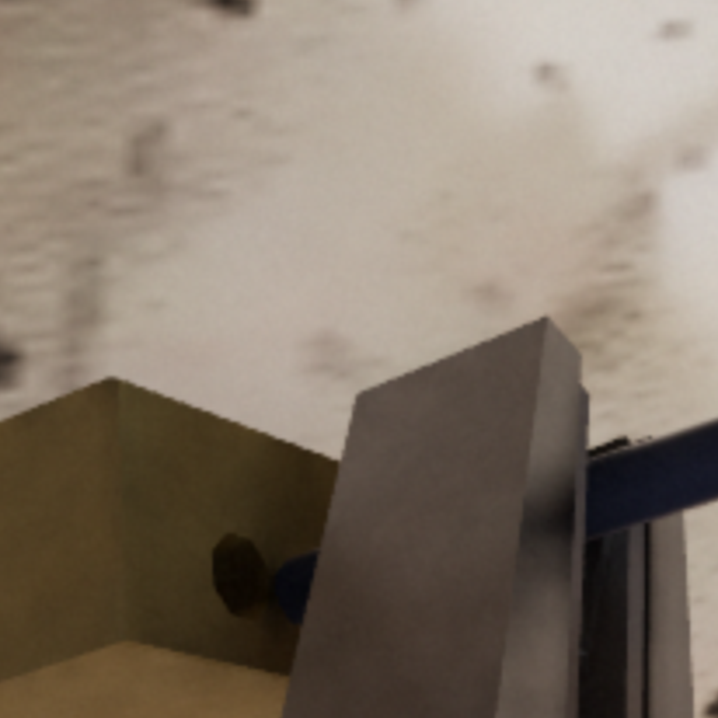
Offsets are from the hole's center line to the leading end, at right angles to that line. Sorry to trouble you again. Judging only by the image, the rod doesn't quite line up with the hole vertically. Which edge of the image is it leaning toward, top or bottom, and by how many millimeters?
Bottom, 2.4 mm
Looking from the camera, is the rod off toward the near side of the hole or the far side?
Far side
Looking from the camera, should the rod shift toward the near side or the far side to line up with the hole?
Near side
